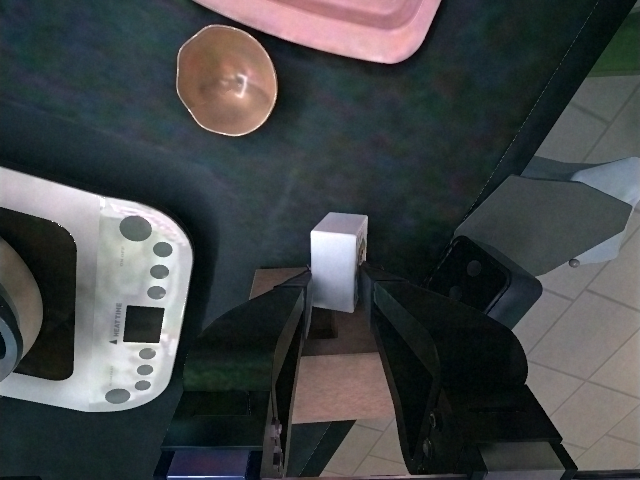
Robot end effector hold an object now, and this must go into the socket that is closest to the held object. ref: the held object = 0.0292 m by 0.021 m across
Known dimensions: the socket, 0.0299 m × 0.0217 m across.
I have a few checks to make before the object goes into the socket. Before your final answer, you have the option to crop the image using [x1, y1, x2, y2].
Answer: [260, 180, 430, 350]
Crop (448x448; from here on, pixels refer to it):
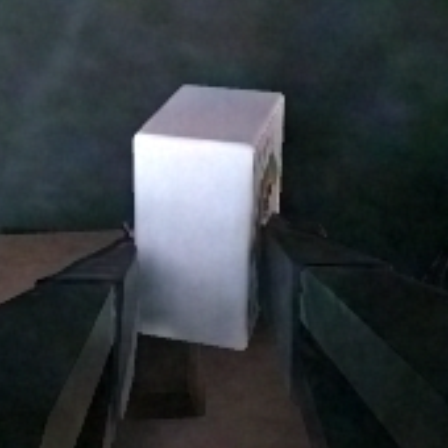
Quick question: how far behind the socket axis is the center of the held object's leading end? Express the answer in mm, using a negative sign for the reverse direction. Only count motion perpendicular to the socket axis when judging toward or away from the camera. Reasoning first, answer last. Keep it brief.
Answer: Leading end at (210, 301), socket at (143, 364)
Gap along the axis ≈ 12.1 mm
Pushed straight in, it lands at (209, 354)
Its miss has a component of 9.6 px away from the viewer
Scale that way ≈ 3.35 px/mm
Offset = 9.6 / 3.35 = 2.9 mm
Final answer: 2.9
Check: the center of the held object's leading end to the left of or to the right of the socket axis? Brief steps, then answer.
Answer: Leading end at (210, 301), socket at (143, 364)
Gap along the axis ≈ 12.1 mm
Pushed straight in, it lands at (209, 354)
Its miss has a component of 65.4 px to the right
Scale that way ≈ 5.33 px/mm
Offset = 65.4 / 5.33 = 12.3 mm
Final answer: Right
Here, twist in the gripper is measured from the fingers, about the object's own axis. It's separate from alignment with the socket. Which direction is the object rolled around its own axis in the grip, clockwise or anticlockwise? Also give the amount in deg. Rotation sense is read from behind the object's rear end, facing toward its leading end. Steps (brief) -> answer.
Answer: Across its leading end, its midline runs from (159, 293) to (262, 309)
Square in the fingers, that would run from (157, 301) to (262, 300)
So it's rolled about 18° clockwise
Final answer: 18° clockwise
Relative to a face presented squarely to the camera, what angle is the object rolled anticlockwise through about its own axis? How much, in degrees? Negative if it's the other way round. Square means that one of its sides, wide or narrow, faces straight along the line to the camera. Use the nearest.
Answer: -13
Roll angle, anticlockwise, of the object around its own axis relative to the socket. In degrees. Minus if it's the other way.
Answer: -21
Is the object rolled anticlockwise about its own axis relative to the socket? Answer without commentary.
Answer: No
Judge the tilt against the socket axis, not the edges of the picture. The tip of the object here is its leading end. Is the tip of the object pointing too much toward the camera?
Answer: Yes
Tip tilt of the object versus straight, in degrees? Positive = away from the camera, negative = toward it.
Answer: -3°
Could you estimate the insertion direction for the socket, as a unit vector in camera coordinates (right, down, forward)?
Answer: [0.01, 0.91, 0.42]
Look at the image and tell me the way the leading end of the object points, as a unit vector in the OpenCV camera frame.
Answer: [0.00, 0.93, 0.37]
